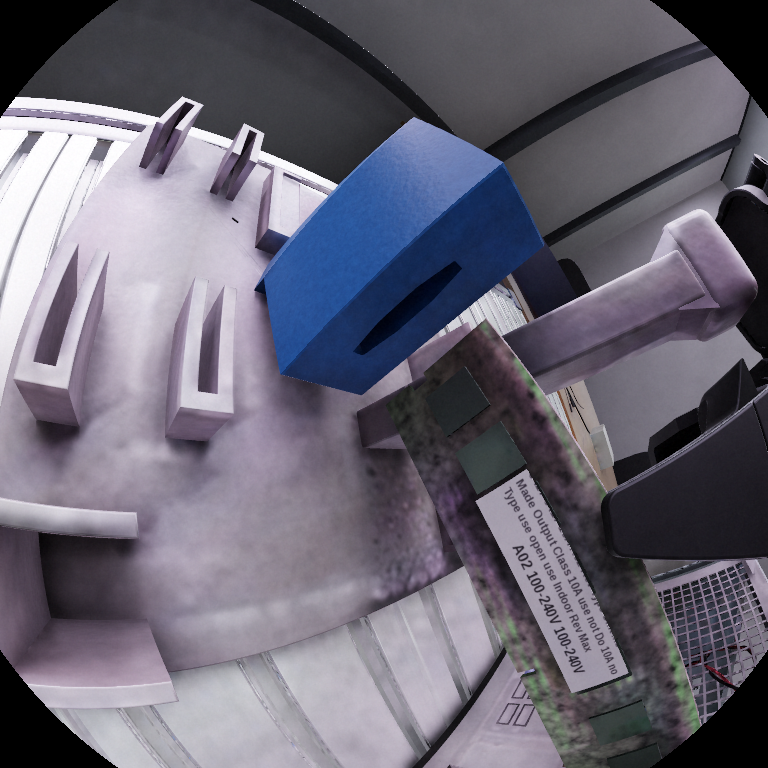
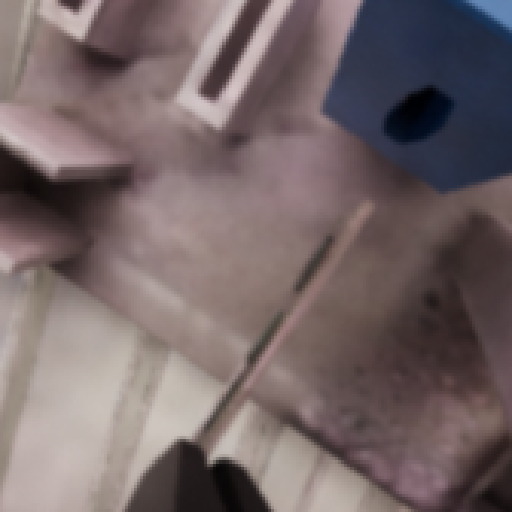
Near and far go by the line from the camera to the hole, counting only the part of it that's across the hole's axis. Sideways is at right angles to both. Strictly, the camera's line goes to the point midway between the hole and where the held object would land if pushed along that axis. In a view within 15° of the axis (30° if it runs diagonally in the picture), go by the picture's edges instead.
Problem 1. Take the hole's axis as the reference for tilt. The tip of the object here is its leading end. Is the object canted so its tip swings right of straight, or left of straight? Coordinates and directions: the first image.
Left

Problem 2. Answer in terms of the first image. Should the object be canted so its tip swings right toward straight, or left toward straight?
Right

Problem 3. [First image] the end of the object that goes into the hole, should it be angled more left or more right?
right
